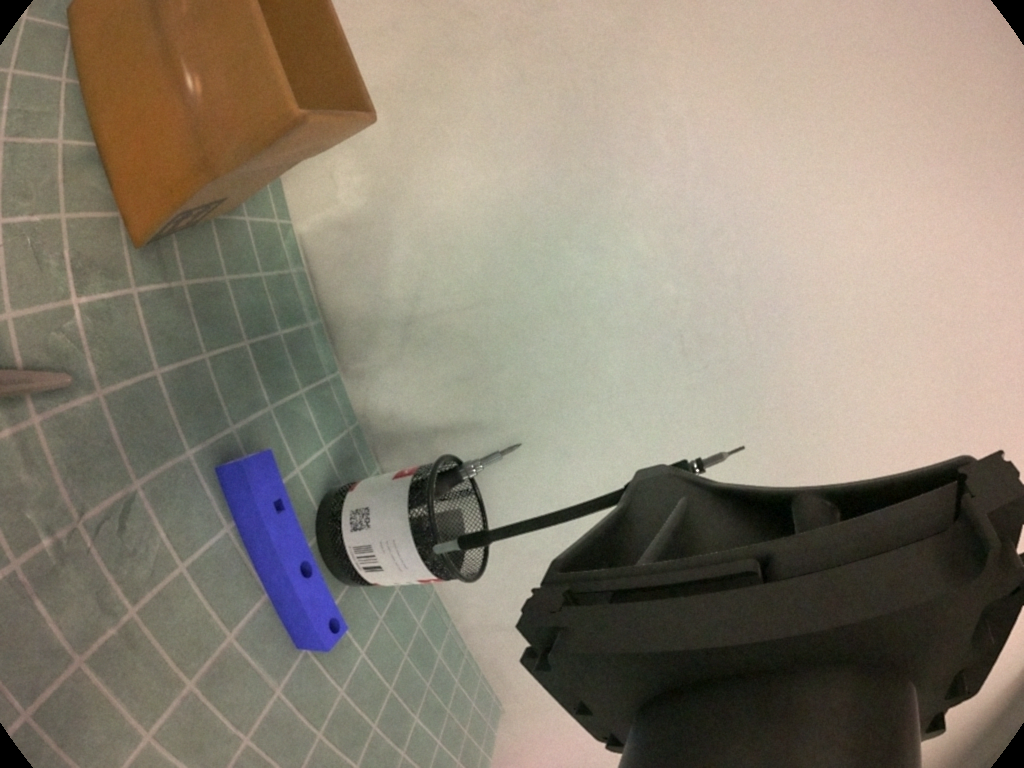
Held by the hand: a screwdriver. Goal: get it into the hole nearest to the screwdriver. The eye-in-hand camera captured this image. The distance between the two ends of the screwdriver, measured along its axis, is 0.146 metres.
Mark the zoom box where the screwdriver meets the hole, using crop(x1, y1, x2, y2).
crop(280, 440, 550, 710)
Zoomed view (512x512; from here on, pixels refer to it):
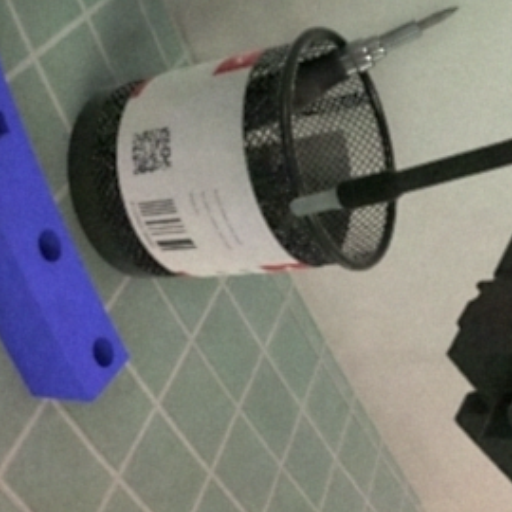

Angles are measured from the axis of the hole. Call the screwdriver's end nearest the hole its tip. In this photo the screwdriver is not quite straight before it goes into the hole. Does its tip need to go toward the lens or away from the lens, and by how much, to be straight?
Toward the lens, 10°

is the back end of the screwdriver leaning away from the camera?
no

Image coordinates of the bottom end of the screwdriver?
(294, 208)

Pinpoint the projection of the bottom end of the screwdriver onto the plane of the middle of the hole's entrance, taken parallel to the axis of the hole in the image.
(54, 232)

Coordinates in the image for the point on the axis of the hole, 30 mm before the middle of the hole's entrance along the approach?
(123, 241)

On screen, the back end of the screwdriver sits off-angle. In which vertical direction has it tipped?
Up

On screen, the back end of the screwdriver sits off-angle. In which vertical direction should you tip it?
Down

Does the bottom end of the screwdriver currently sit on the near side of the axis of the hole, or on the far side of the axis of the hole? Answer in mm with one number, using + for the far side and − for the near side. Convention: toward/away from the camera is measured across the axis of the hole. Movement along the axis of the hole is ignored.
2.6

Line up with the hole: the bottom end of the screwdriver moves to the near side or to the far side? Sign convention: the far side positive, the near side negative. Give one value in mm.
-2.6

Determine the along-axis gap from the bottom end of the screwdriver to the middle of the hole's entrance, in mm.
84.9 mm

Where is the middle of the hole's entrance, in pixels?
(50, 245)

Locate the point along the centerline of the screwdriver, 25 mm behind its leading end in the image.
(374, 187)

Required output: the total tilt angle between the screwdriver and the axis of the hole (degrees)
11°
